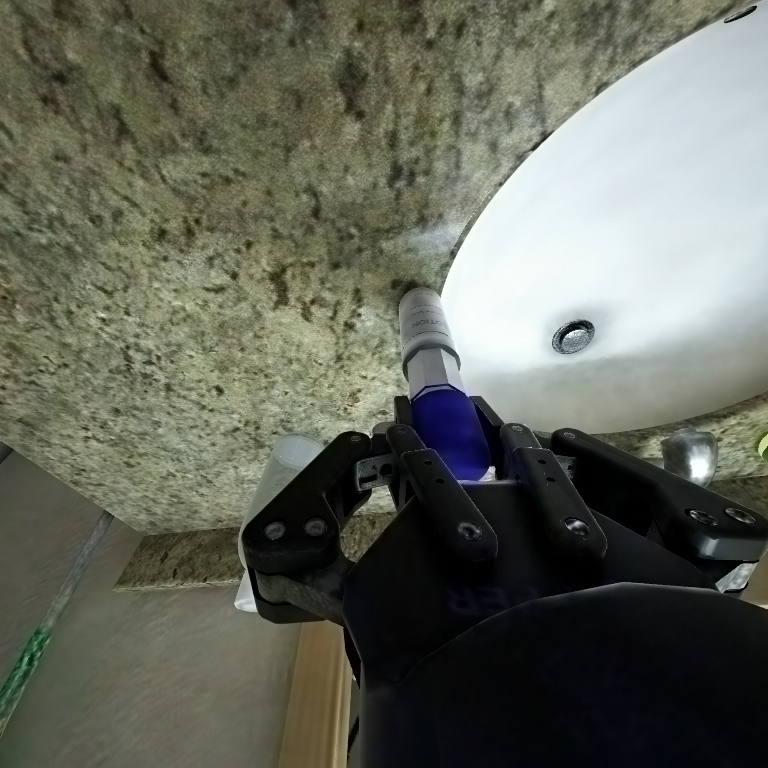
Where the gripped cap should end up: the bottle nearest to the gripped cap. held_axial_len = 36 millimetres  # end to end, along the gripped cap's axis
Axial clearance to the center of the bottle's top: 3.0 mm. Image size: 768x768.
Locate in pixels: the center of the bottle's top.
(438,405)
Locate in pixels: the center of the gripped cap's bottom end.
(440,415)
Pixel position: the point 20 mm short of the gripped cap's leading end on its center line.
(447,444)
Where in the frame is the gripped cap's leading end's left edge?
(406,421)
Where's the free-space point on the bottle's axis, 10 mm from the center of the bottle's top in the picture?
(440,419)
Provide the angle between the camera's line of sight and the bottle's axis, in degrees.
44°
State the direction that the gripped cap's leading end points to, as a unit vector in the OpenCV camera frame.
[-0.01, -0.62, 0.78]
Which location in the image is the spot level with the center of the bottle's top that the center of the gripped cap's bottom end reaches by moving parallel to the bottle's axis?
(439,411)
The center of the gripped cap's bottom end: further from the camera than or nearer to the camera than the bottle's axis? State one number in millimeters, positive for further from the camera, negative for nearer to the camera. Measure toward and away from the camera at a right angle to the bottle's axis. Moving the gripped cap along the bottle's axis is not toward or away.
5
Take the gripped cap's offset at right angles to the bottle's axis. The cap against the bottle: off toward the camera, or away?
away
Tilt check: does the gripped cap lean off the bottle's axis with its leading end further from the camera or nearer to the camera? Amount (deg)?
further, 1°
